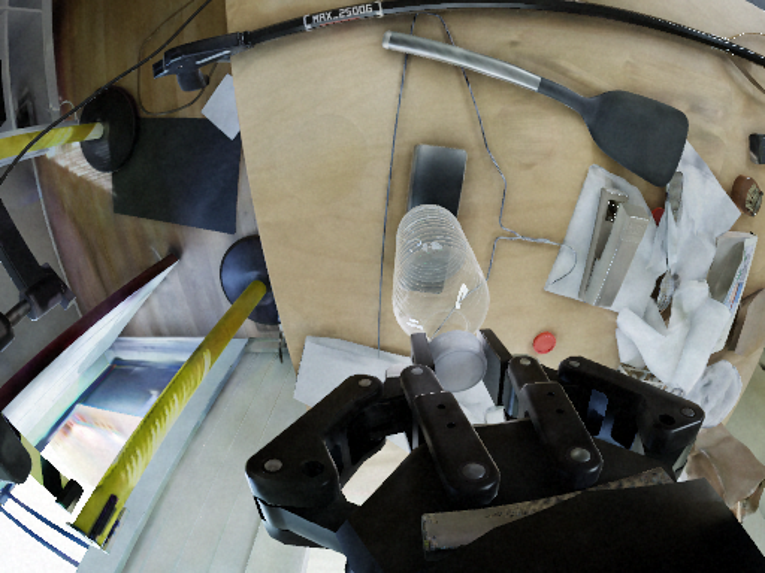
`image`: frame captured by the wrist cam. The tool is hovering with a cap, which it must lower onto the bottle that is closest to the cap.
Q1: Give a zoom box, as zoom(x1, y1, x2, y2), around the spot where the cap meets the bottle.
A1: zoom(370, 240, 520, 390)
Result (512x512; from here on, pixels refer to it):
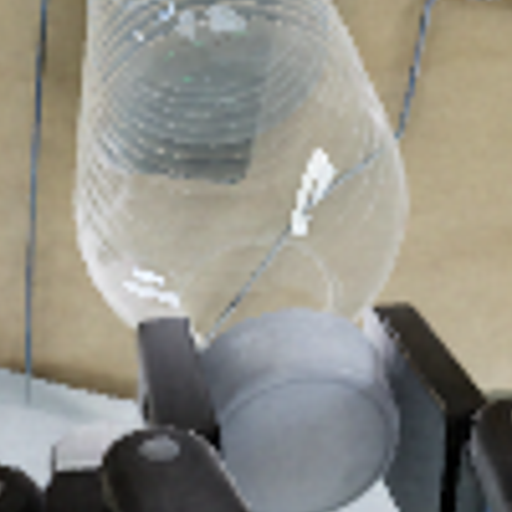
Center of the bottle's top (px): (258, 314)
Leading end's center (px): (283, 395)
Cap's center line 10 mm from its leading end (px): (296, 442)
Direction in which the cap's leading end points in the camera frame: [-0.01, -0.45, 0.89]
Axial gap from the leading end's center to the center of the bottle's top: 32 mm
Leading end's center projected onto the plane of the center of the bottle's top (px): (262, 274)
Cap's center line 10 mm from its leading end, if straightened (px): (291, 441)
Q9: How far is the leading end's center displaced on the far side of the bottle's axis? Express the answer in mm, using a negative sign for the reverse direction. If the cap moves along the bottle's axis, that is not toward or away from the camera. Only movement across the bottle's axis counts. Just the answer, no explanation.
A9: -7
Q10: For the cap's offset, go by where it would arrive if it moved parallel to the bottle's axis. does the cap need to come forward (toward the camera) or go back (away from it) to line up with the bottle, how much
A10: back, 7 mm
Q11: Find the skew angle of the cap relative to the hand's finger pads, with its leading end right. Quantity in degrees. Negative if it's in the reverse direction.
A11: 0
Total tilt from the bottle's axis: 4 degrees
